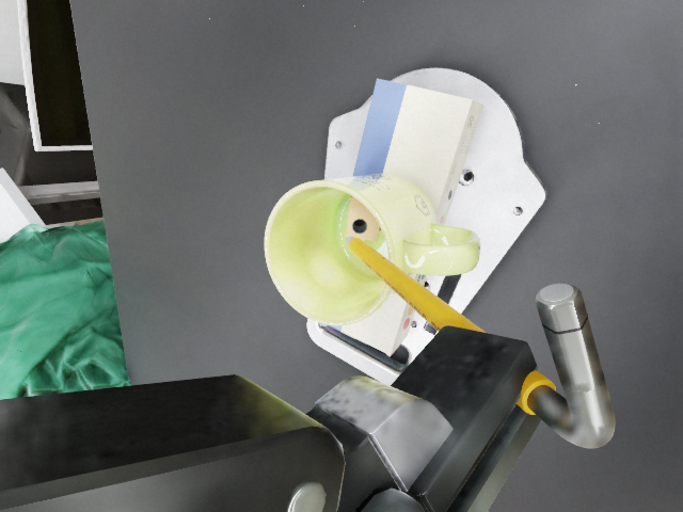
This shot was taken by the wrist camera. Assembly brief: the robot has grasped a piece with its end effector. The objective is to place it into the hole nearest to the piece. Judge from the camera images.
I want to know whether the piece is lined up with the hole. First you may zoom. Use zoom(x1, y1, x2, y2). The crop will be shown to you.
zoom(310, 190, 420, 300)
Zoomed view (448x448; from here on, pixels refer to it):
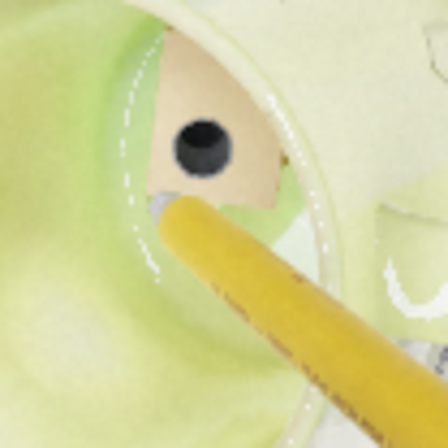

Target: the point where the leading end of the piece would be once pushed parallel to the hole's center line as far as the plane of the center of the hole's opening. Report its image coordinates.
(167,144)

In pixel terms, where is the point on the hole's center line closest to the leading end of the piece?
(205,211)

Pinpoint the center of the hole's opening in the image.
(202,149)

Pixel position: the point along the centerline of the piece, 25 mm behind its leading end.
(220,253)

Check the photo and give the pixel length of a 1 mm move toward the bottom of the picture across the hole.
6.6

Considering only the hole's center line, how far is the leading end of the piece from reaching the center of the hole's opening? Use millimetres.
Unclear when looking along the axis: roughly 22 to 49 mm. A look from the side would settle it.

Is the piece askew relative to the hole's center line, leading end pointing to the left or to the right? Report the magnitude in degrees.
15.4° left

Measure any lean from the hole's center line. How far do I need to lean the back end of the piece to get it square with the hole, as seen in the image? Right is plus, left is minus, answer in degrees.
-15.4°

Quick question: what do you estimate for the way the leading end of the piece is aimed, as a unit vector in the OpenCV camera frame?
[-0.23, -0.24, 0.94]

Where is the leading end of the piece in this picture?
(163,206)

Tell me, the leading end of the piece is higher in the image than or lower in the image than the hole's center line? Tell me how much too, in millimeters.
1 mm higher

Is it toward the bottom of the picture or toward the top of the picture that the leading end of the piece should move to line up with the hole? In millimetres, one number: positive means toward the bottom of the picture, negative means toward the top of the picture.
1
